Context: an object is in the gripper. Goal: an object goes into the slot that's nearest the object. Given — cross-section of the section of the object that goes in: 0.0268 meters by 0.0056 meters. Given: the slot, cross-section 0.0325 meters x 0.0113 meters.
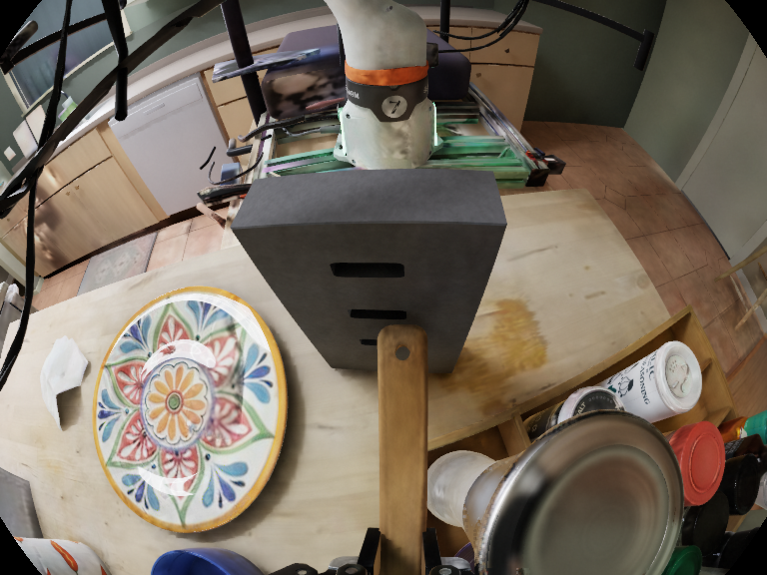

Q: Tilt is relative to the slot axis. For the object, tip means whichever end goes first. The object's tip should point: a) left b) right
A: b
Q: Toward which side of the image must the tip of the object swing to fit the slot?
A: Right
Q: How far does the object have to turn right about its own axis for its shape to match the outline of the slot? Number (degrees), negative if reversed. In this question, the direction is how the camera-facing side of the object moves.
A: +1
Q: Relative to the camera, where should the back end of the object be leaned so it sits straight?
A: Toward the camera
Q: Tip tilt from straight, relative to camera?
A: 8° toward the camera.
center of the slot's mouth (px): [377, 314]
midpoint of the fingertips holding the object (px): [401, 542]
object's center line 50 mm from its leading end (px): [402, 419]
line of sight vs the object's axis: 73 deg
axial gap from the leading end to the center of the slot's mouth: 6 mm
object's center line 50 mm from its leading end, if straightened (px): [396, 418]
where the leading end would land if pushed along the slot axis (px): [402, 315]
